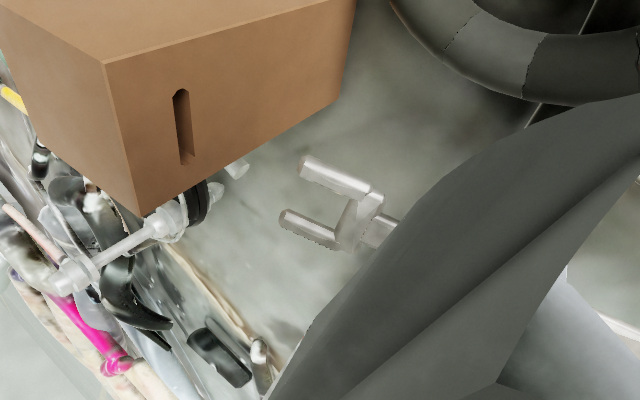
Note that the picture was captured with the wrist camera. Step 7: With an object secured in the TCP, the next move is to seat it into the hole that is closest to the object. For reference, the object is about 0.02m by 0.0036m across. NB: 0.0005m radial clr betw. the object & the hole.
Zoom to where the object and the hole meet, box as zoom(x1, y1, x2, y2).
zoom(90, 0, 380, 290)
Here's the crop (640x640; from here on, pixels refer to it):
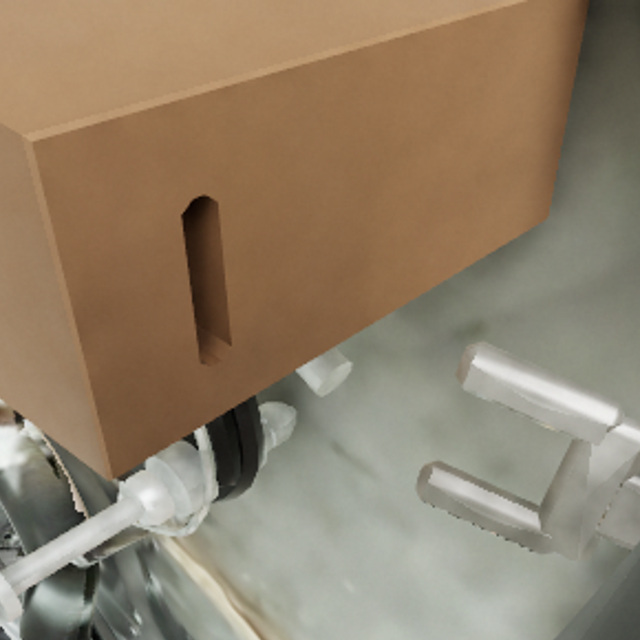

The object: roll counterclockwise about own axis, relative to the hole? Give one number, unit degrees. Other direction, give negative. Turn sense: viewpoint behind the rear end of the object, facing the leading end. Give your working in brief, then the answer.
Across its leading end, its midline runs from (413, 493) to (469, 338)
Matched to the hole, that would run from (418, 484) to (464, 346)
So it's rolled about 8° clockwise
Answer: -8

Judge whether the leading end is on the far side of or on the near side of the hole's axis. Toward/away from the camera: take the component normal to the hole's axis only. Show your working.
Leading end at (439, 421), hole at (208, 286)
Gap along the axis ≈ 30.2 mm
Pushed straight in, it lands at (225, 293)
Its miss has a component of 17.8 px to the far side
Scale that way ≈ 6.47 px/mm
Offset = 17.8 / 6.47 = 2.8 mm
Answer: far side

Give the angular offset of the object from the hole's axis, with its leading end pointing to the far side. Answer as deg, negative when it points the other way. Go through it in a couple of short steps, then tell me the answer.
If it were straight, the object would be seen about 65° from end-on
It's seen about 84° from end-on
Its rear end leans 84 - 65 = 19° to the far side, so its leading end points to the near side
Answer: -19
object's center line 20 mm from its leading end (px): (625, 505)
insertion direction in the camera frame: [-0.81, -0.48, 0.35]
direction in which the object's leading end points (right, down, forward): [-0.91, -0.41, 0.02]
